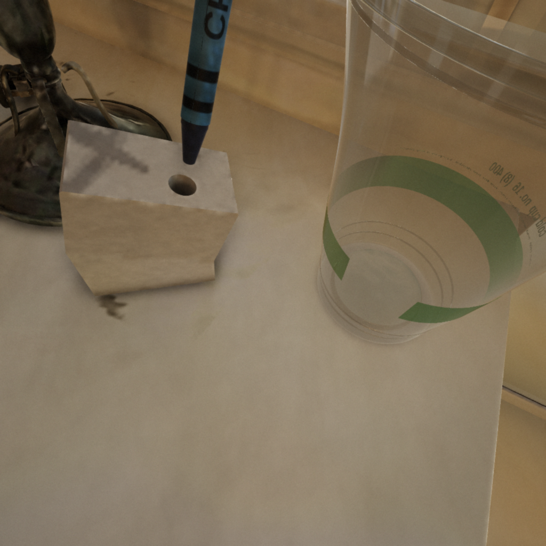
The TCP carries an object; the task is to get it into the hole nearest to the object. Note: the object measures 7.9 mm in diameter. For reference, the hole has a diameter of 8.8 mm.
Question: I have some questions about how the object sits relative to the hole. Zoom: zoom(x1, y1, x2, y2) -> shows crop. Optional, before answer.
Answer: zoom(100, 30, 280, 210)
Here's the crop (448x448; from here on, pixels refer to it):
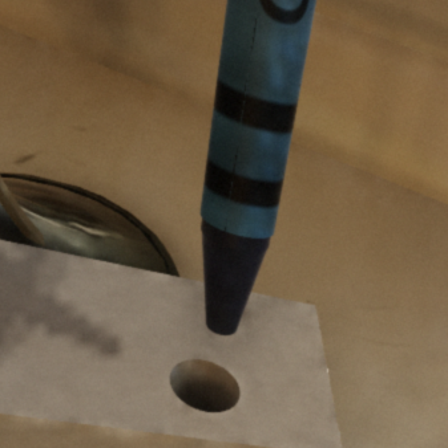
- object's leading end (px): x=220, y=330
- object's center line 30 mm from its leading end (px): x=266, y=36
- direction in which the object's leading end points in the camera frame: [-0.30, 0.73, 0.61]
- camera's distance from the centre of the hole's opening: 11.3 cm
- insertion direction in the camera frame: [-0.41, 0.49, 0.77]
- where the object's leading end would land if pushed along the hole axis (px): x=204, y=387
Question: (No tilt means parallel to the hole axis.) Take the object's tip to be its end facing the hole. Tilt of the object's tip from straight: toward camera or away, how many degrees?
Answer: Toward, 16°
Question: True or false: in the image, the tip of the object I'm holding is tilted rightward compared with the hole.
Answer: True
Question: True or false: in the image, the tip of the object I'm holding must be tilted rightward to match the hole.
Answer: False
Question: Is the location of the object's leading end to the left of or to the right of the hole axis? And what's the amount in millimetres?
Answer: 0 mm
